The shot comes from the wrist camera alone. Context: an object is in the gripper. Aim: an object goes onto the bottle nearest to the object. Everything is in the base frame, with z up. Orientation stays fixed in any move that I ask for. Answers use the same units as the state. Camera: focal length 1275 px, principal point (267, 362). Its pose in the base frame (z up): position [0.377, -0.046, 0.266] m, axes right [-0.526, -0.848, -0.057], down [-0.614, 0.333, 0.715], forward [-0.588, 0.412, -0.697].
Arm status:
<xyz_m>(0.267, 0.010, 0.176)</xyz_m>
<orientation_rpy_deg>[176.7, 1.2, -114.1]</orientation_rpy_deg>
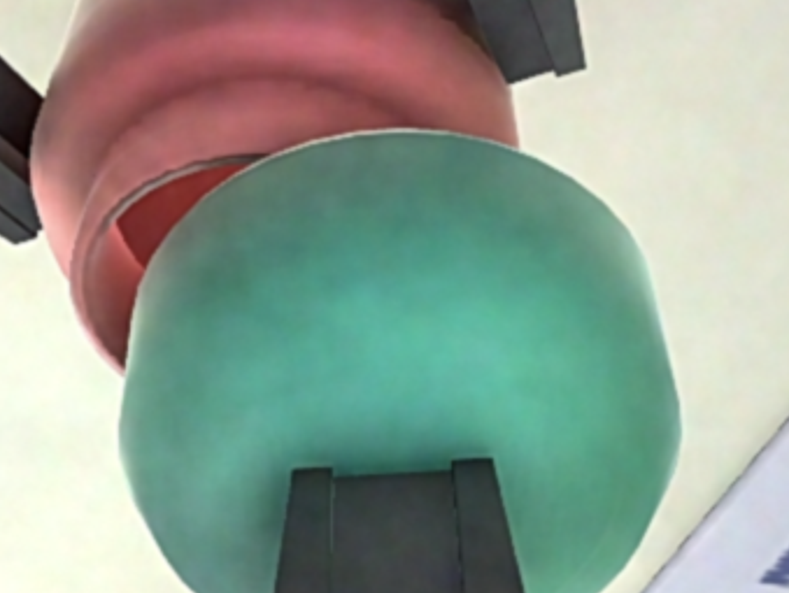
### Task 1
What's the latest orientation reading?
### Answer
[176.7, 1.2, -114.1]
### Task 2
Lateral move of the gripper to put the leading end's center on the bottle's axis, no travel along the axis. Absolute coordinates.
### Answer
(0.278, 0.025, 0.176)
